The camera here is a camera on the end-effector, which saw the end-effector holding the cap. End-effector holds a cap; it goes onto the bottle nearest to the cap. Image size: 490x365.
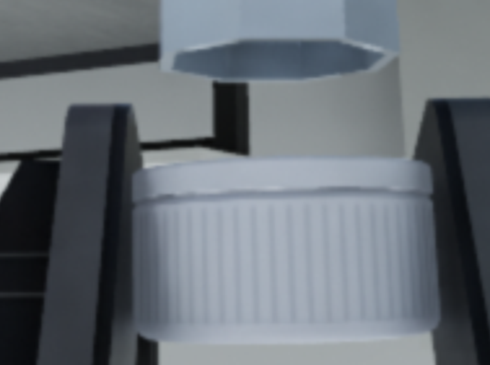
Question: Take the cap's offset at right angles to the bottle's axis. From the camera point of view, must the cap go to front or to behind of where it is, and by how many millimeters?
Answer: To front, 4.0 mm

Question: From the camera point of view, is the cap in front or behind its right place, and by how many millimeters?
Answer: Behind, 4.0 mm
